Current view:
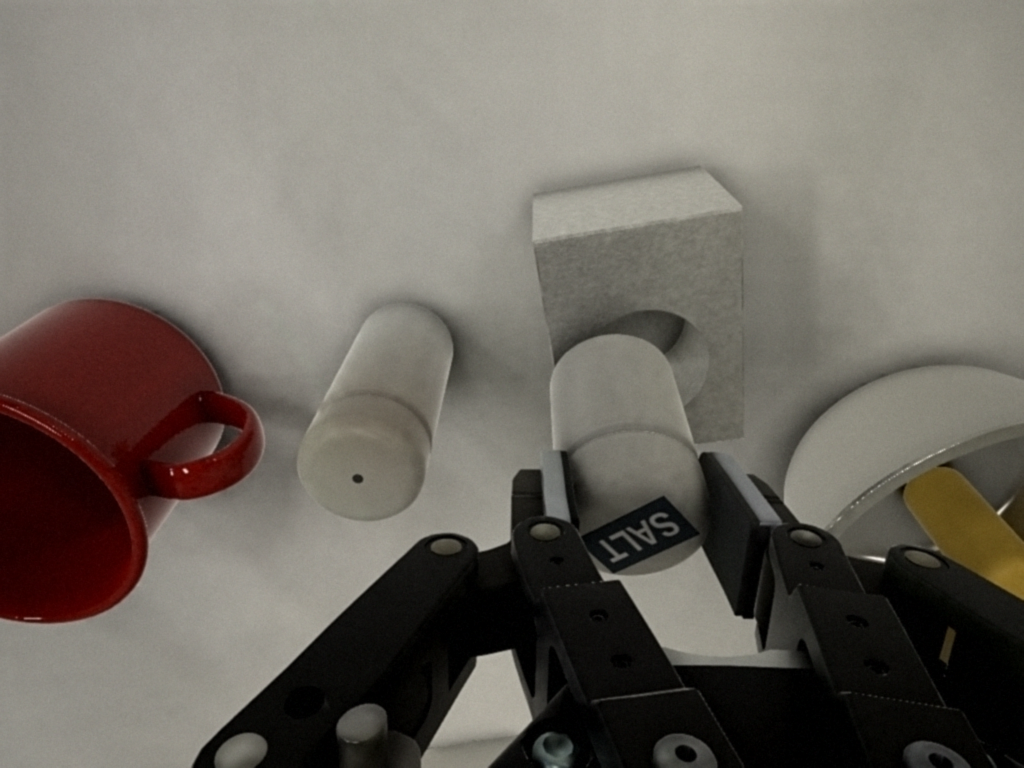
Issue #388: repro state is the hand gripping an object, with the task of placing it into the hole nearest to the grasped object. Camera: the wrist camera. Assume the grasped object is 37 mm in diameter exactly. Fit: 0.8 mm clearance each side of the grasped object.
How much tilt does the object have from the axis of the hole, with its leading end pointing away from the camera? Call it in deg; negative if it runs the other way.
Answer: -8
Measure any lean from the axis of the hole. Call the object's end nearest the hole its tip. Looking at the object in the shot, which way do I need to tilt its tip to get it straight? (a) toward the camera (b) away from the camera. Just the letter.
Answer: b
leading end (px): (610, 381)
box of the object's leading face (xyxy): [551, 331, 670, 425]
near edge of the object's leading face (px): (596, 333)
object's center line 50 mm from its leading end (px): (631, 503)
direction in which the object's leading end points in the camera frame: [0.01, -0.61, 0.79]
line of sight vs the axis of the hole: 29°
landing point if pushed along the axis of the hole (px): (608, 374)
